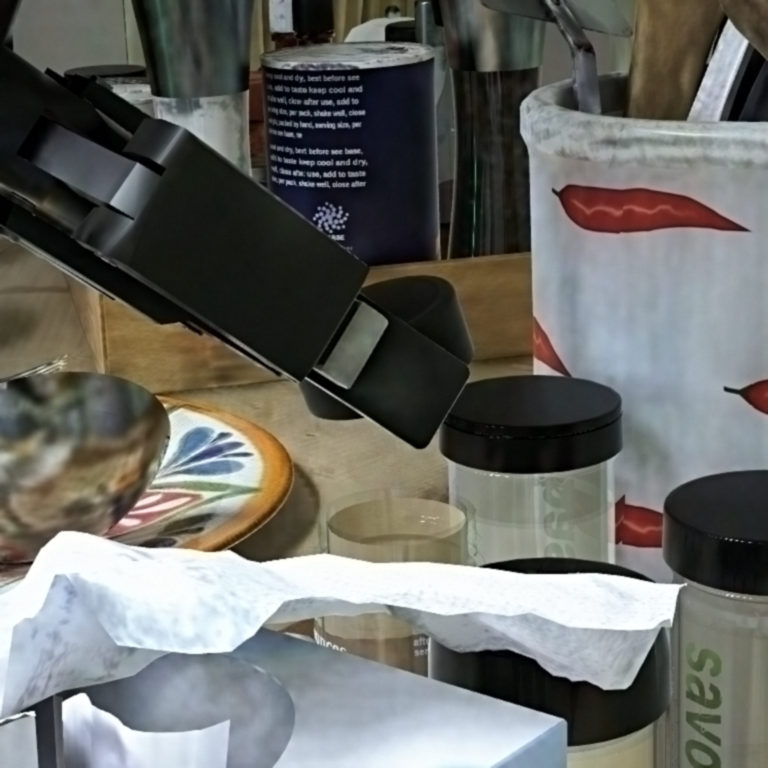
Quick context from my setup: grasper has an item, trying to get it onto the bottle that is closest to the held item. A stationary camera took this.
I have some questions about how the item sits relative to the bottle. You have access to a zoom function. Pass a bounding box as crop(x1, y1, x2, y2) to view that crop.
crop(250, 290, 550, 590)
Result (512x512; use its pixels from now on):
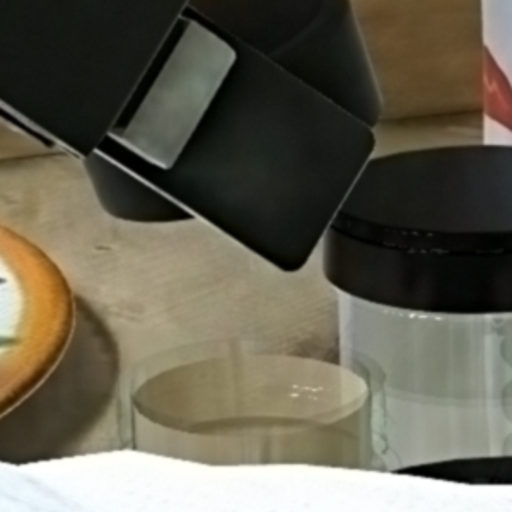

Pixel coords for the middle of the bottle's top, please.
(250, 380)

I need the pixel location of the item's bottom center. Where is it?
(240, 149)

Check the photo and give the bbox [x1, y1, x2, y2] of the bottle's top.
[115, 336, 383, 428]

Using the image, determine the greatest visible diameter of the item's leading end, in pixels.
302 px

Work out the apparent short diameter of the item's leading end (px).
106 px

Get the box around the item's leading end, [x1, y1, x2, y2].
[98, 78, 383, 224]

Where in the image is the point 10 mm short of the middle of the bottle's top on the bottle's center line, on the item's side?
(247, 312)

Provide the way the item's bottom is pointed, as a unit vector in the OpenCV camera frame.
[0.33, 0.87, 0.36]

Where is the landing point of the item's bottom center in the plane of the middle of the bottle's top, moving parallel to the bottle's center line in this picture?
(249, 381)

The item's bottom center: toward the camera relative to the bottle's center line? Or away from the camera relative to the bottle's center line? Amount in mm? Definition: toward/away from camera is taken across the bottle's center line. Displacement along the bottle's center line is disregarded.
toward, 0.1 mm

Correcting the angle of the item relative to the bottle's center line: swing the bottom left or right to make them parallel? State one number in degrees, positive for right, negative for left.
-17.1

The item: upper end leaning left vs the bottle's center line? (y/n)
yes

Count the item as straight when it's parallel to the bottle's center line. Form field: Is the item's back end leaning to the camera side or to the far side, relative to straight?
The back end leans 5.7° to the camera side.

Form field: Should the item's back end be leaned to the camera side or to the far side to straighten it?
The back end should be leaned 5.7° to the far side.

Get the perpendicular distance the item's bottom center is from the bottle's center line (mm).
0.2 mm
